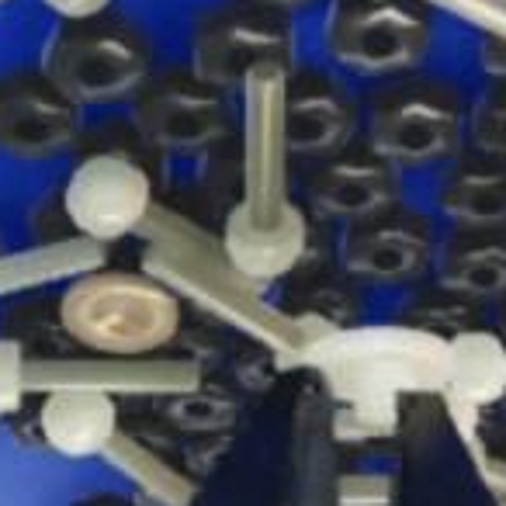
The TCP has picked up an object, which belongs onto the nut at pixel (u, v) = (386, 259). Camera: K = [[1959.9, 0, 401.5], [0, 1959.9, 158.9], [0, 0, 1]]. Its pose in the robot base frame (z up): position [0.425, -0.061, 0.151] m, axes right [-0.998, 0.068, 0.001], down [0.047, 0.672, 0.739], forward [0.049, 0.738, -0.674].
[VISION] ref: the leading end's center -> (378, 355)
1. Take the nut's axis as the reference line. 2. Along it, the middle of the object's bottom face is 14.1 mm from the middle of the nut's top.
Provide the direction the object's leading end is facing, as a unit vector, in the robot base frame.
[0.01, -0.26, -0.97]
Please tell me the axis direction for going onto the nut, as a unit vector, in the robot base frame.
[0.00, 0.00, -1.00]
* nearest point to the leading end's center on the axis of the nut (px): (385, 395)
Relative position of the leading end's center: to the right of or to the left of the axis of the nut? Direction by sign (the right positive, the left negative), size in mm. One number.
-0.6
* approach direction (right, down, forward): [0.00, -0.74, 0.67]
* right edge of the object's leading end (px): (452, 353)
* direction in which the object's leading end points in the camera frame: [-0.03, -0.89, 0.46]
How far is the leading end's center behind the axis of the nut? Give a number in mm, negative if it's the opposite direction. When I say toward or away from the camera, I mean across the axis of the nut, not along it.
-5.4
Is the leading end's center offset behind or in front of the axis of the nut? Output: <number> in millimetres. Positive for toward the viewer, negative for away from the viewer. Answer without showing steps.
5.4
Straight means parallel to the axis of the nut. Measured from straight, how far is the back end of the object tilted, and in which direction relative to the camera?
14.7°, away from the camera
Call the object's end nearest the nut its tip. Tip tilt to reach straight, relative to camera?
14.7° away from the camera.
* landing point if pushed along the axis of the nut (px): (379, 218)
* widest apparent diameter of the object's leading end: 147 px
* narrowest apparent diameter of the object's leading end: 55 px
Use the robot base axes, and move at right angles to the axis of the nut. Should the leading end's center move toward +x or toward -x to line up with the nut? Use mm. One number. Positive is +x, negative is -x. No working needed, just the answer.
-0.2
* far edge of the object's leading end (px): (377, 382)
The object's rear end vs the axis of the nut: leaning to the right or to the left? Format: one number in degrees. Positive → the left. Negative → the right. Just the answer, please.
-1.9
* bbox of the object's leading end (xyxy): [304, 327, 451, 382]
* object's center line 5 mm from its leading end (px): (380, 416)
